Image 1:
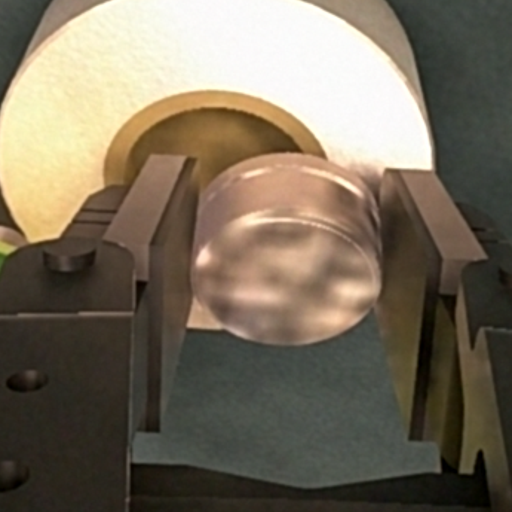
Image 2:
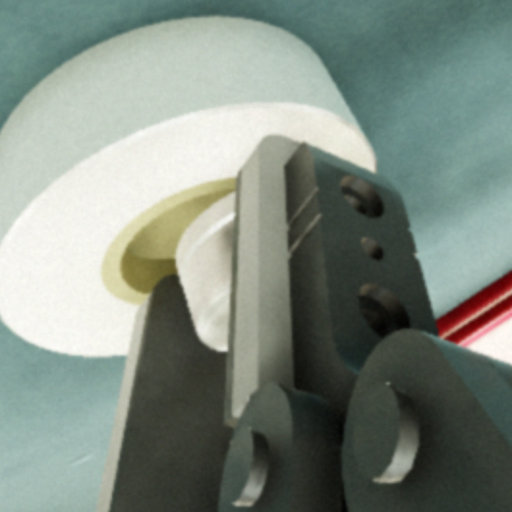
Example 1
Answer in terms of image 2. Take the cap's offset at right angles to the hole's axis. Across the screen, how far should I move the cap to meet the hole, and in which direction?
9 mm to the left

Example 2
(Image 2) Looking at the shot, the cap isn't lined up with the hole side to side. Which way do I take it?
Left

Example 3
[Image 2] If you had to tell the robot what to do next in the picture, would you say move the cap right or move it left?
I'd say move it left.

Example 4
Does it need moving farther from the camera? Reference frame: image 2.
Yes.

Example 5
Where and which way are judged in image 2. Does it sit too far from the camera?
No.

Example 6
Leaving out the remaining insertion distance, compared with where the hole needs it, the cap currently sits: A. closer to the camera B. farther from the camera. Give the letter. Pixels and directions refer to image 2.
A
